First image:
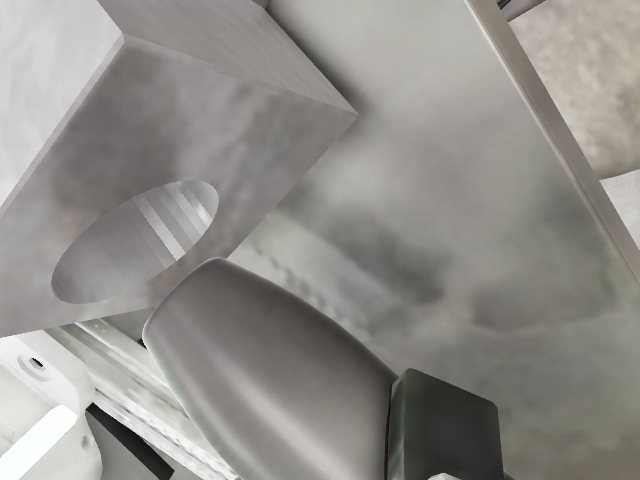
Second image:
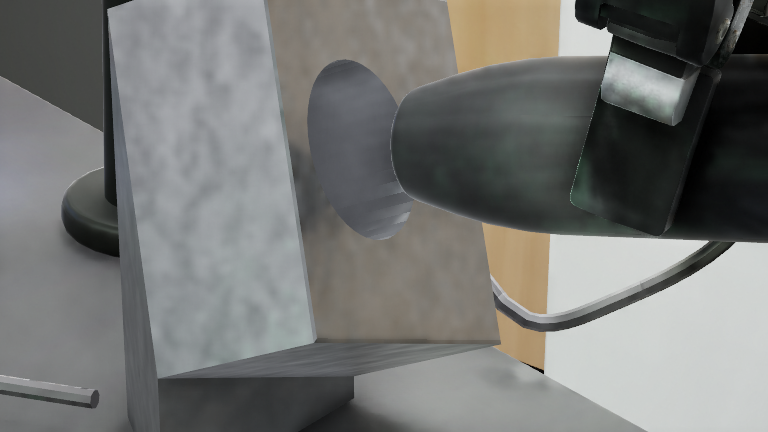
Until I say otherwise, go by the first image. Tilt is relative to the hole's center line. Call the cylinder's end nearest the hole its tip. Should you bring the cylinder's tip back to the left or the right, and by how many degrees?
The right, 11.5°

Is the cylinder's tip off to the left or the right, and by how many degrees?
The left, 11.5°

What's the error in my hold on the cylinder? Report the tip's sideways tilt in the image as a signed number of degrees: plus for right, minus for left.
-11.5°

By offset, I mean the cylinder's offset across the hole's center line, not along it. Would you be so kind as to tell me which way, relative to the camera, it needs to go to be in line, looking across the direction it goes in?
Toward the camera

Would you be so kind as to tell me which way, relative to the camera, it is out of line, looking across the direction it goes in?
Away from the camera

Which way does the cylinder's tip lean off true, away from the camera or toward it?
Toward

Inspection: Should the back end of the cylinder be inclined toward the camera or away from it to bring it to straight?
The back end should be inclined 8.2° toward the camera.
